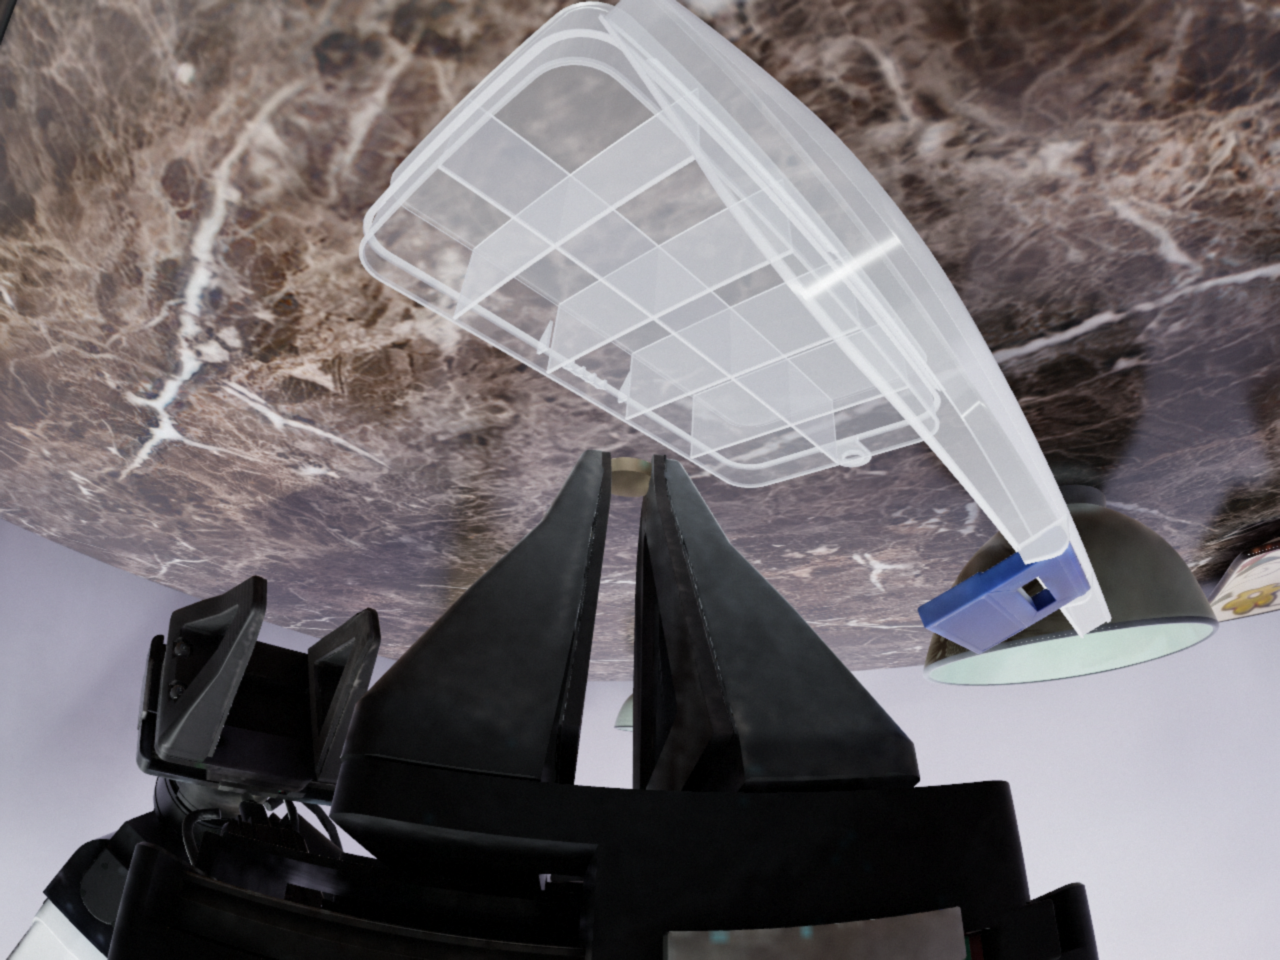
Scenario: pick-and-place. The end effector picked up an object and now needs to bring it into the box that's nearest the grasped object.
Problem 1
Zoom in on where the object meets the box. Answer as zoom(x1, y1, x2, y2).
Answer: zoom(540, 300, 820, 580)
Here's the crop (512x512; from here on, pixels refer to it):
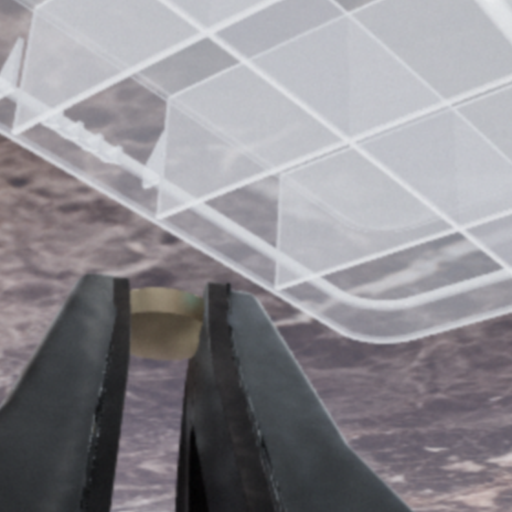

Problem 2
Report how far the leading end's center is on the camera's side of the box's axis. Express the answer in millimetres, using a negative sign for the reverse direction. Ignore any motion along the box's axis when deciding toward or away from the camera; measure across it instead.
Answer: -0.1

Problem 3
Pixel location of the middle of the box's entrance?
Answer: x=178, y=137

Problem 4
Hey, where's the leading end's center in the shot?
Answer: x=163, y=301

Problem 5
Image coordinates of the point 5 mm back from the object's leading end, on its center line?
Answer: x=160, y=342

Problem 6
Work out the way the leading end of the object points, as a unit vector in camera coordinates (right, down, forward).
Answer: [0.06, -0.90, 0.43]

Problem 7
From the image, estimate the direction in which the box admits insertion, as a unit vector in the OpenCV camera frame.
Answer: [0.06, -0.91, 0.42]

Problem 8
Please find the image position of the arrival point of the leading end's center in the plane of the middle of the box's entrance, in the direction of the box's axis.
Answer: x=176, y=137
